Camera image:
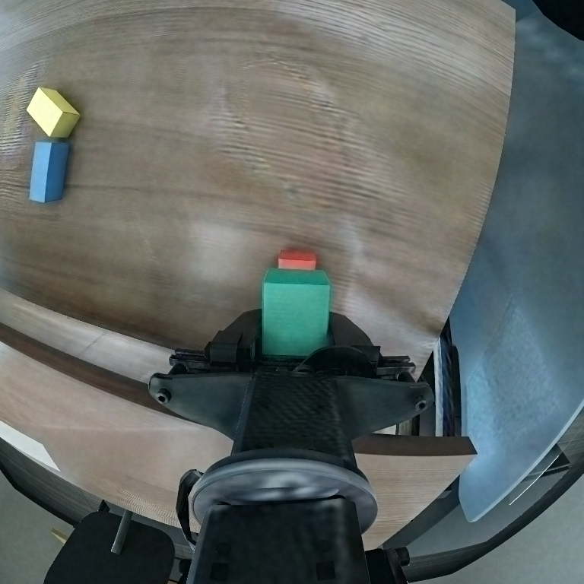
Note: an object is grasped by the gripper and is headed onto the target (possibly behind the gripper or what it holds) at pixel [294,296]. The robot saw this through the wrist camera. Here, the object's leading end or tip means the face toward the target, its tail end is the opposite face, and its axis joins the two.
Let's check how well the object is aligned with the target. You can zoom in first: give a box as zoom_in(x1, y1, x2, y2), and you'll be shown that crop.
zoom_in(210, 170, 430, 390)
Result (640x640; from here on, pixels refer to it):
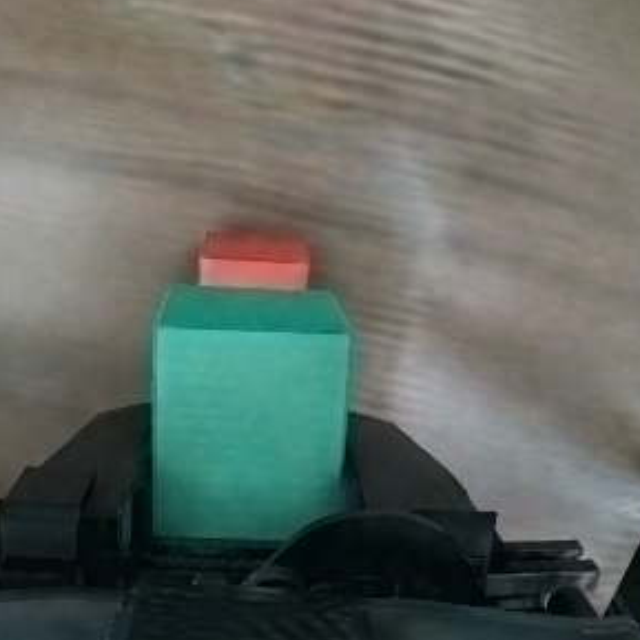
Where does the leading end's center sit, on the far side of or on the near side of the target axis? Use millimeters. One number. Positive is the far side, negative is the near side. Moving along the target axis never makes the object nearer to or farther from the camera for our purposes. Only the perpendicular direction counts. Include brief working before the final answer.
Leading end at (245, 444), target at (247, 368)
Gap along the axis ≈ 70.6 mm
Pushed straight on, it lands at (251, 321)
Its miss has a component of 46.6 px to the near side
Scale that way ≈ 3.51 px/mm
Offset = 46.6 / 3.51 = 13.3 mm
Final answer: -13.3
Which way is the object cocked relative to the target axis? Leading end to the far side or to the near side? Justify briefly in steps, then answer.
If it were straight, the object would be seen about 27° from end-on
It's seen about 23° from end-on
Its tail end leans 27 - 23 = 4° to the near side, so its leading end points to the far side
Final answer: far side
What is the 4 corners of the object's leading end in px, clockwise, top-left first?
(168, 283), (334, 289), (312, 584), (166, 579)
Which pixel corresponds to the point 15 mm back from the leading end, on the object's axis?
(244, 478)
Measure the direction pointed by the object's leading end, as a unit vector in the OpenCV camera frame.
[0.01, -0.29, 0.96]
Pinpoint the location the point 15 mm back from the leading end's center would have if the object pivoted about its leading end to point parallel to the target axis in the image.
(242, 484)
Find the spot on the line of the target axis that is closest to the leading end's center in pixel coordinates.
(239, 505)
